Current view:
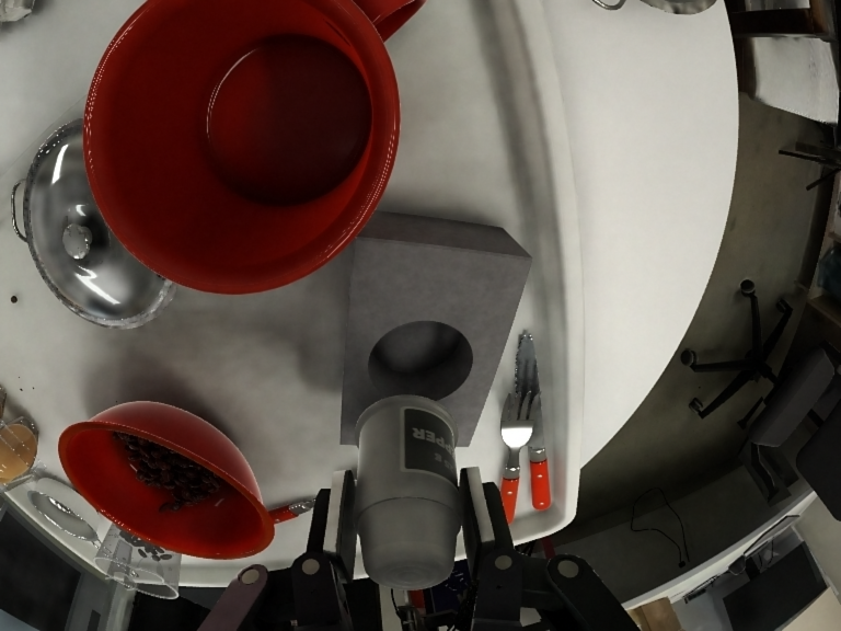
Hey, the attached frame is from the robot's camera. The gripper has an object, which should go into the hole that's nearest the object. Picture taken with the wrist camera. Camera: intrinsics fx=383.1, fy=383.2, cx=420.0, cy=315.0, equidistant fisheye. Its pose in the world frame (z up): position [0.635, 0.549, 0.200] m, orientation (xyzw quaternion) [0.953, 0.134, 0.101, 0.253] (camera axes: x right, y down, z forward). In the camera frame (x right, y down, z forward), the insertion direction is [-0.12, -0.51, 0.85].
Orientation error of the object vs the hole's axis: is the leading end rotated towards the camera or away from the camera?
away
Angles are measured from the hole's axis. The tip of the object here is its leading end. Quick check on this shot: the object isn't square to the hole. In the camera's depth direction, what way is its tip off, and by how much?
Away from the camera, 7°
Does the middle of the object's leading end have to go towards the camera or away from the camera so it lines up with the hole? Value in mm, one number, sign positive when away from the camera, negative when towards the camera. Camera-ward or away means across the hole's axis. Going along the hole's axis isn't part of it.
-22.3
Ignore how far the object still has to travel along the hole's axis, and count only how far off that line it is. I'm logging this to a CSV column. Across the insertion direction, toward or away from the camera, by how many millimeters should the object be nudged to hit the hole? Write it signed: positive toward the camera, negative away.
22.3
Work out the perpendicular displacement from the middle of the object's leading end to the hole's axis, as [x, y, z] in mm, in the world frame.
[1.5, 25.0, 0.0]
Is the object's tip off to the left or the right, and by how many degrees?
The right, 4°
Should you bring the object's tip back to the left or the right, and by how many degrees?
The left, 4°
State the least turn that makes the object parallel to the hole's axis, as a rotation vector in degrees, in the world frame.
[5, 7, 0]
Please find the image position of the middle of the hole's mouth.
(421, 365)
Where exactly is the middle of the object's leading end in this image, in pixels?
(406, 434)
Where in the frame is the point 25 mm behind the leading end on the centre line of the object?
(407, 475)
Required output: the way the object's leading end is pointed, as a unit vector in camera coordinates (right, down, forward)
[-0.04, -0.41, 0.91]
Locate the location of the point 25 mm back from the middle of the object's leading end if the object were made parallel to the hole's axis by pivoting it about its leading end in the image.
(412, 479)
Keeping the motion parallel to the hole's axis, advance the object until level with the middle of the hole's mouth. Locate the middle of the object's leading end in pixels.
(402, 404)
